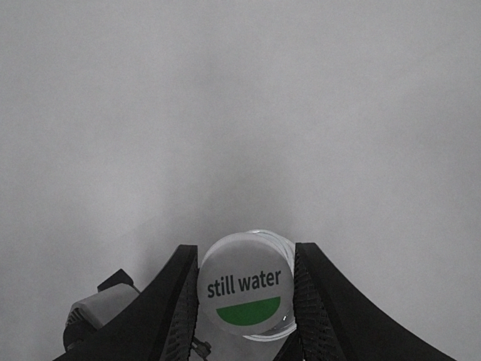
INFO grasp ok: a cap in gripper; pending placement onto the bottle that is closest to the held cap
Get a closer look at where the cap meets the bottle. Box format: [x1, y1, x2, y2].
[130, 171, 320, 361]
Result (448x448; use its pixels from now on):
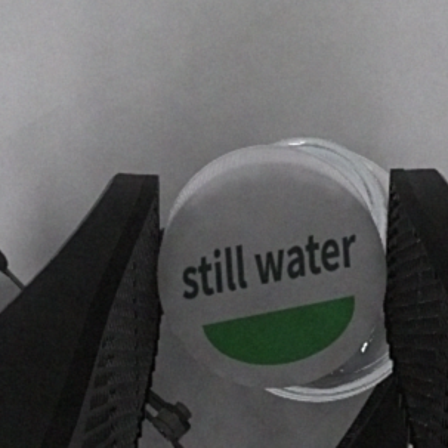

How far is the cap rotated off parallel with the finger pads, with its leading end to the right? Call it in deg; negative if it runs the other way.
-2

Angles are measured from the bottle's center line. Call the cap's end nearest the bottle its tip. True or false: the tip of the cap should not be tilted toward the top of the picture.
True

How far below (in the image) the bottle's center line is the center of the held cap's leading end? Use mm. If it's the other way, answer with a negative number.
+8.8

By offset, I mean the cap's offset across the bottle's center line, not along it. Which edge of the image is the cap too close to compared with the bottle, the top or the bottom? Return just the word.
bottom

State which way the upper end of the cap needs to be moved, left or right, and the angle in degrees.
Left, 5 degrees

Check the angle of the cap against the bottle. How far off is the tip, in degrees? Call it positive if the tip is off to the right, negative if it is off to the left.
-5°

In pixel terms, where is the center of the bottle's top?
(304, 209)

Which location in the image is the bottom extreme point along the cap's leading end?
(269, 355)

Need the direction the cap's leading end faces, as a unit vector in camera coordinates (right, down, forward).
[-0.02, -0.04, 1.00]

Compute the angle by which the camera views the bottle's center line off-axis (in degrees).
11 degrees

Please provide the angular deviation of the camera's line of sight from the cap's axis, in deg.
17 degrees

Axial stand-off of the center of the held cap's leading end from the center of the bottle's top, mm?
Hard to tell from nearly end-on: probably 13 to 28 mm. A side view would settle it.

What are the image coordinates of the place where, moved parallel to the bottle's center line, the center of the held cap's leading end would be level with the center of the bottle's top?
(276, 264)

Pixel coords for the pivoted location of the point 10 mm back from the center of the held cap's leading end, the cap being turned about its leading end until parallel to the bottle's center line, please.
(265, 239)
